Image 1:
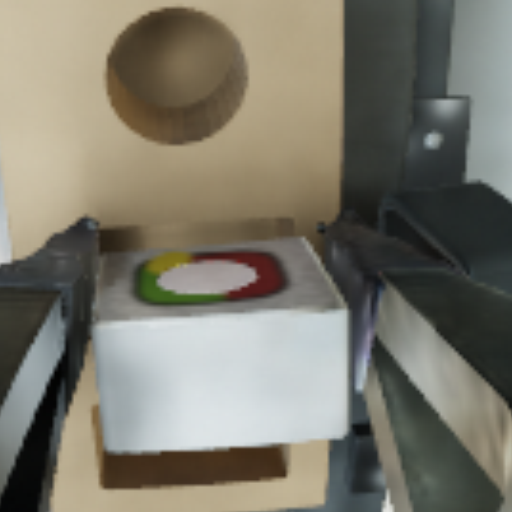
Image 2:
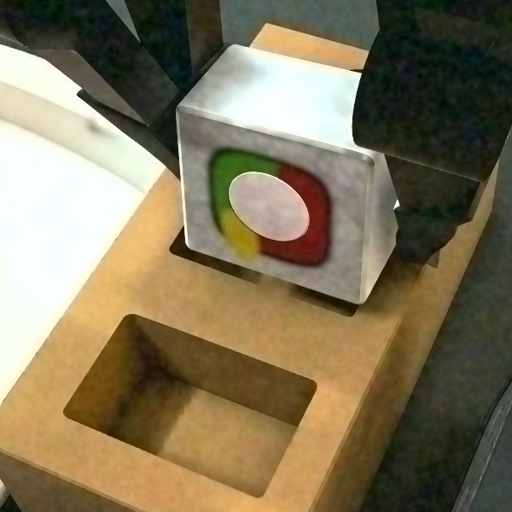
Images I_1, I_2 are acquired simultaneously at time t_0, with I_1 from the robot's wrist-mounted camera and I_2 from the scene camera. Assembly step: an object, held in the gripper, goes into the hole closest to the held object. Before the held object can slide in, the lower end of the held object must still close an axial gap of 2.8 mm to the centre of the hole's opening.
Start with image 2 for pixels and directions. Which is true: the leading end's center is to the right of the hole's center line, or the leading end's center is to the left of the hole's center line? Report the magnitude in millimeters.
2.1 mm right
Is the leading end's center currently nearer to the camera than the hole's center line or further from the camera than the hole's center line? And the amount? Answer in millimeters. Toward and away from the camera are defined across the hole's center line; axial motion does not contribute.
3.5 mm nearer
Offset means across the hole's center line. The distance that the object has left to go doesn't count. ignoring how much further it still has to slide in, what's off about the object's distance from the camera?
it's too close
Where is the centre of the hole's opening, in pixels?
(283, 238)
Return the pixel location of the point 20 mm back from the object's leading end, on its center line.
(294, 165)
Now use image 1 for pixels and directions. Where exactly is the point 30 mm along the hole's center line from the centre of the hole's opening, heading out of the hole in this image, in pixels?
(196, 375)
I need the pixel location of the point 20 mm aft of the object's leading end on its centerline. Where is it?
(214, 341)
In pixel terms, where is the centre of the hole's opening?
(185, 282)
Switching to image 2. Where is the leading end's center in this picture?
(294, 243)
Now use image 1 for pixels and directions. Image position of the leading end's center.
(206, 297)
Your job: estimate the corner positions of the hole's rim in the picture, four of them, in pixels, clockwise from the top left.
(71, 228), (294, 215), (293, 329), (82, 342)
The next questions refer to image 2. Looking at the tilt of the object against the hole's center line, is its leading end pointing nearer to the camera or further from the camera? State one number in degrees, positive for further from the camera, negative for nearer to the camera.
-8
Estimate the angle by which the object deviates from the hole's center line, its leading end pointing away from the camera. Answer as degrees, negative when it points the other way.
-8
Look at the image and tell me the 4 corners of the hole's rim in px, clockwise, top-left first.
(221, 167), (399, 224), (352, 318), (166, 252)
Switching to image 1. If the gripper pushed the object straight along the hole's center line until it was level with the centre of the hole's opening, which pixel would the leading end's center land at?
(205, 290)
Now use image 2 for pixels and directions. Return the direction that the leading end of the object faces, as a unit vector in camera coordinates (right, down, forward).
[-0.02, 0.72, 0.69]
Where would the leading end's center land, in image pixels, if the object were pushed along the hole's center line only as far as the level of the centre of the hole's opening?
(295, 251)
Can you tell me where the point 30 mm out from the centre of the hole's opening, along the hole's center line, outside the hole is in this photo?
(272, 137)
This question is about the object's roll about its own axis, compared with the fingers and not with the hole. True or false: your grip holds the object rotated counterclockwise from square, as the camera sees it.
True
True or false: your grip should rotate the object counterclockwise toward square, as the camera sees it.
False
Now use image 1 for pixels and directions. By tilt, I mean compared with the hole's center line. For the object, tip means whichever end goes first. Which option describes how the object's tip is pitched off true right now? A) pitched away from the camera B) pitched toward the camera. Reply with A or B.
A
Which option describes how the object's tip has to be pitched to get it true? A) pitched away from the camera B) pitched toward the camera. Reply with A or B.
B
